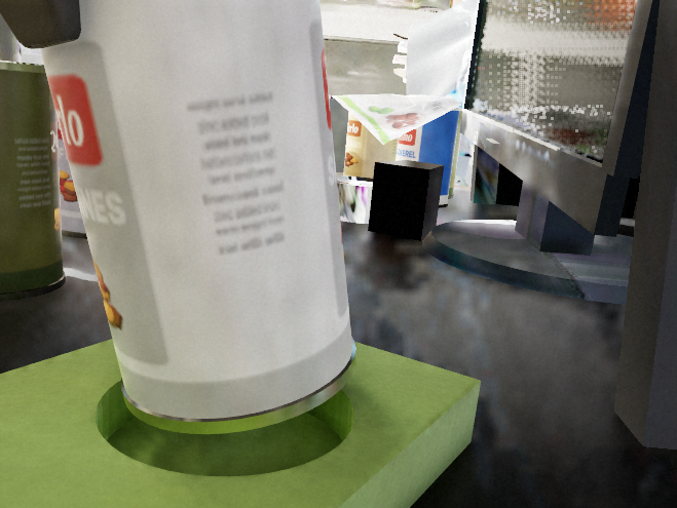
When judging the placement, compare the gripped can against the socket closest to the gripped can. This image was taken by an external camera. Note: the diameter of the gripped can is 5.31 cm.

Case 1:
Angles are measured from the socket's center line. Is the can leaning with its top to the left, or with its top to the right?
Top to the left
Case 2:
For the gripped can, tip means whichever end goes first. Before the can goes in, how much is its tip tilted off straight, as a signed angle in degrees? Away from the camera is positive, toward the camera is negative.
+4°
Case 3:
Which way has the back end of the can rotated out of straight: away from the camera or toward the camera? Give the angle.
Toward the camera, 4°
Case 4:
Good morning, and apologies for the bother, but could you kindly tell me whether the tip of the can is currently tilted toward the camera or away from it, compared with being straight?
Away
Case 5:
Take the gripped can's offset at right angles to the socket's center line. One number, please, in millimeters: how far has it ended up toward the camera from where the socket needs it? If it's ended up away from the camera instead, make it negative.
-8.3 mm
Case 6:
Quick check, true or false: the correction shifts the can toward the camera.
True
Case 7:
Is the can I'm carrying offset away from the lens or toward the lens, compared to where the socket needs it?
It's offset away from the lens.
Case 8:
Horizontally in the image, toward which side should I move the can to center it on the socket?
The left.
